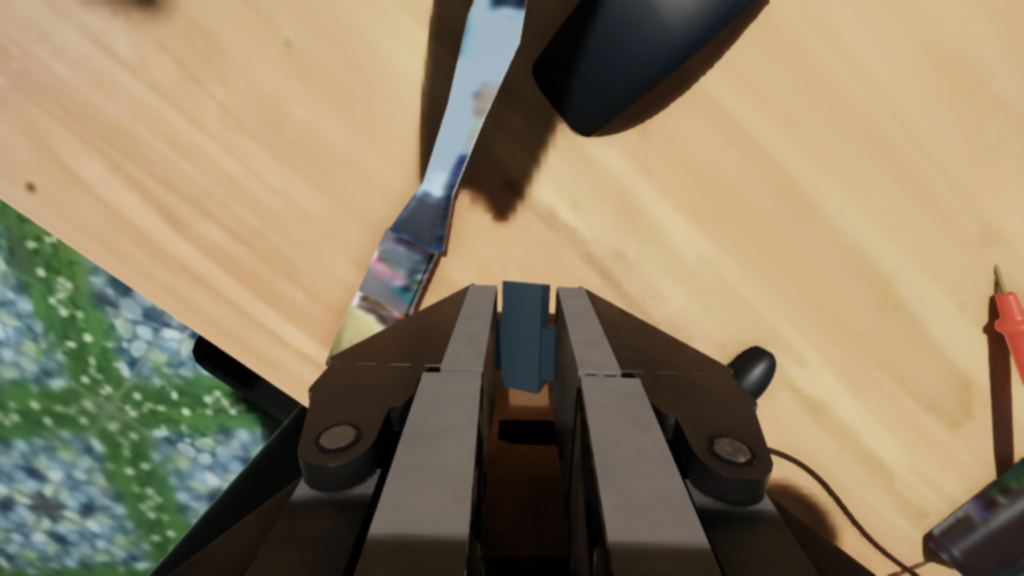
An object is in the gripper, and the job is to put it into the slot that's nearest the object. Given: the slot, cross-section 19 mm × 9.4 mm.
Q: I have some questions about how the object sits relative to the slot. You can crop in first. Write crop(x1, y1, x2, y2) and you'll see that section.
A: crop(400, 200, 650, 450)
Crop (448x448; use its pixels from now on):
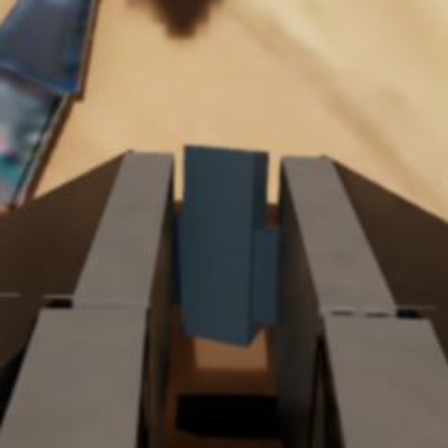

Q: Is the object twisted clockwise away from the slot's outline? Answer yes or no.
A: Yes

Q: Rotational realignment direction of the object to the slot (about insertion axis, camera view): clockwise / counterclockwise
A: counterclockwise

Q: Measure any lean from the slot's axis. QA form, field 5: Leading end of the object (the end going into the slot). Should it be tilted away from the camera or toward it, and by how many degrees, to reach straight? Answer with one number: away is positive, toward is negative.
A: 7.4°

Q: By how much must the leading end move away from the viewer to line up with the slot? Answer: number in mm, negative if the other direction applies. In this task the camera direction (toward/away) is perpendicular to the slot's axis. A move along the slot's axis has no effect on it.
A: 1.9

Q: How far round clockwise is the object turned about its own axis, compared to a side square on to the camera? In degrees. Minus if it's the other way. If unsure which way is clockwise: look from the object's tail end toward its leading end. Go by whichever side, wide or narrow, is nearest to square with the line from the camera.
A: 22.8

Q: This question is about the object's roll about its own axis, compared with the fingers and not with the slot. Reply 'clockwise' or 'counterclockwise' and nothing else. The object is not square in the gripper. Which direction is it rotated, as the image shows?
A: clockwise

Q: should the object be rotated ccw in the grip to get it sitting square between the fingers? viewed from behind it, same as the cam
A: yes

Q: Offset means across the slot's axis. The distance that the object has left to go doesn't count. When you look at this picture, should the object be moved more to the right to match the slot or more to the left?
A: right
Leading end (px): [221, 333]
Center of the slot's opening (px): [246, 415]
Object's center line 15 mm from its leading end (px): [225, 218]
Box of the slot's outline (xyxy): [174, 393, 319, 440]
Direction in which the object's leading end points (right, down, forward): [-0.02, 0.98, 0.18]
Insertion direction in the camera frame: [-0.01, 0.95, 0.30]
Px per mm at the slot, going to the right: 7.5
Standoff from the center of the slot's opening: 13.6 mm
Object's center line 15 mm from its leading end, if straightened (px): [224, 223]
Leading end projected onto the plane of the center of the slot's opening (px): [219, 423]
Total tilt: 7.4 degrees
